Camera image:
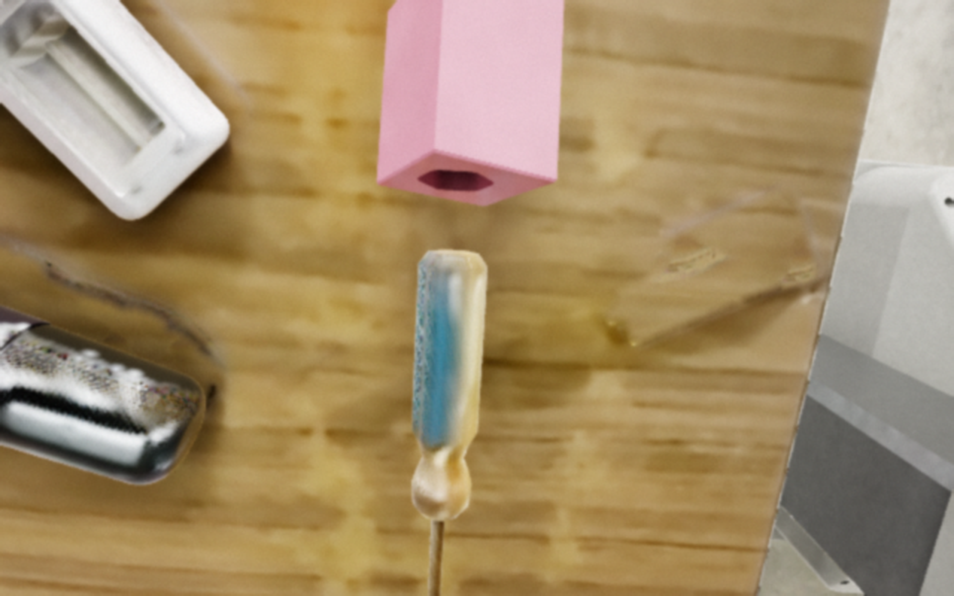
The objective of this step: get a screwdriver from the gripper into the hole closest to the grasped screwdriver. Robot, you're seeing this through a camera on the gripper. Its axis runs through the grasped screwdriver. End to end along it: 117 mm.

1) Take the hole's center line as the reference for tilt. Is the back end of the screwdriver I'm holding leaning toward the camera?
No.
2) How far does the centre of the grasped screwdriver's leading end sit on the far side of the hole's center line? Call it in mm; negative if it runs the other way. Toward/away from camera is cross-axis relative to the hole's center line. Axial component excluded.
-4.1
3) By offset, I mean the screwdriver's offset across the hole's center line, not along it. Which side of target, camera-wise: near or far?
Near.
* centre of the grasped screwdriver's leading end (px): (453, 250)
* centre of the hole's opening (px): (455, 181)
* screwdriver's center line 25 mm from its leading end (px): (447, 371)
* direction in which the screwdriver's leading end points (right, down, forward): [0.06, -0.98, -0.18]
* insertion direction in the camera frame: [0.05, -1.00, 0.08]
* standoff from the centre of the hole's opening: 15.1 mm
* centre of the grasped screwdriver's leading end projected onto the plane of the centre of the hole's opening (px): (457, 175)
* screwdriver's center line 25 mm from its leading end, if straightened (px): (446, 377)
